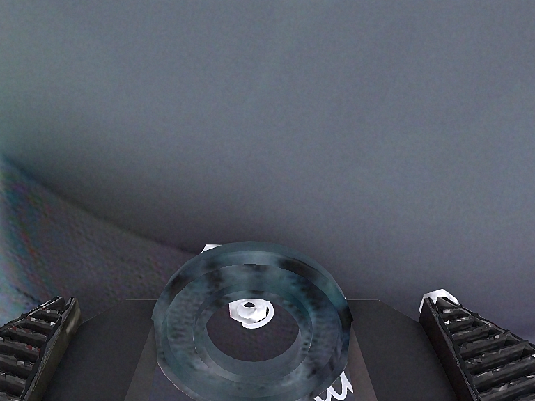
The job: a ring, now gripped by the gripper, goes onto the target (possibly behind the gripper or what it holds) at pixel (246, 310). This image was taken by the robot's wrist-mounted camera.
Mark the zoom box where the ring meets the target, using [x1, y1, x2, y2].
[100, 121, 380, 401]
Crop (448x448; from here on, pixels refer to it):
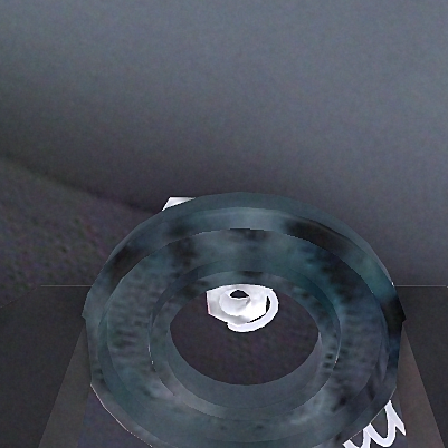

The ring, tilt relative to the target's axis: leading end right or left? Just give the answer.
left

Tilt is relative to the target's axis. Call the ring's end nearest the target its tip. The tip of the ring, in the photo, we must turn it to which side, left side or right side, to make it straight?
right

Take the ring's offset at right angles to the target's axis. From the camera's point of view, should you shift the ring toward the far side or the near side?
The near side

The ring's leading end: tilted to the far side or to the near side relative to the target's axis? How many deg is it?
far side, 1°
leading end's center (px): [244, 327]
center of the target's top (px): [233, 302]
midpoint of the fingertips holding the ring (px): [244, 289]
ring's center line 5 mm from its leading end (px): [243, 349]
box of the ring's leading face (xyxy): [90, 192, 398, 440]
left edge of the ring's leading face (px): [89, 308]
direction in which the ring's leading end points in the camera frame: [0.00, -0.39, 0.92]
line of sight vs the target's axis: 38°
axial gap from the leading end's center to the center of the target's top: 3.2 mm
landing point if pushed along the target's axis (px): [246, 313]
